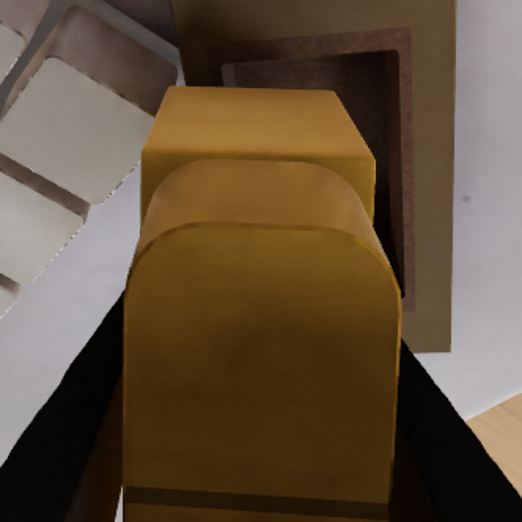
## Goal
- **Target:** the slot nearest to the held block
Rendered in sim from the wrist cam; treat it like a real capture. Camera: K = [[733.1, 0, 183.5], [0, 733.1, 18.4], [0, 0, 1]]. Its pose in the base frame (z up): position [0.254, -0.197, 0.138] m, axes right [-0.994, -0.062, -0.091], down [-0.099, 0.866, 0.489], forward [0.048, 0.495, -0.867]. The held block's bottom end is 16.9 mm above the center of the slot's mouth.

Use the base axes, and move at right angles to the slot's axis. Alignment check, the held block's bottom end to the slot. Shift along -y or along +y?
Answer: -y
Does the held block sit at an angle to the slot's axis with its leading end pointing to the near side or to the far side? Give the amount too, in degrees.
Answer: Far side, 22°
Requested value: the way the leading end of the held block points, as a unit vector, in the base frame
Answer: [0.00, 0.38, -0.93]
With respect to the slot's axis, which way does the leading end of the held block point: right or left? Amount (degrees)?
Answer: Left, 3°
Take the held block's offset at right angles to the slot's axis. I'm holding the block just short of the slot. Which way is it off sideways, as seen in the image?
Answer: Left.
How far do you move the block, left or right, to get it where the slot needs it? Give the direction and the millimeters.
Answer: 14.3 mm right
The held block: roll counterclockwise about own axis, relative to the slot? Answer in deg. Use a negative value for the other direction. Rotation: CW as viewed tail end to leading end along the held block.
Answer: -8
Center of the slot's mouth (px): x=320, y=191
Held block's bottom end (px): x=246, y=255
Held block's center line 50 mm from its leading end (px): x=255, y=452
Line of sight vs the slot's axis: 43°
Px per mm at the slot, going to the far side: 3.8
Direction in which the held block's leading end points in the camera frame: [0.06, -0.13, 0.99]
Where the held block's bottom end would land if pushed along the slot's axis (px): x=247, y=190
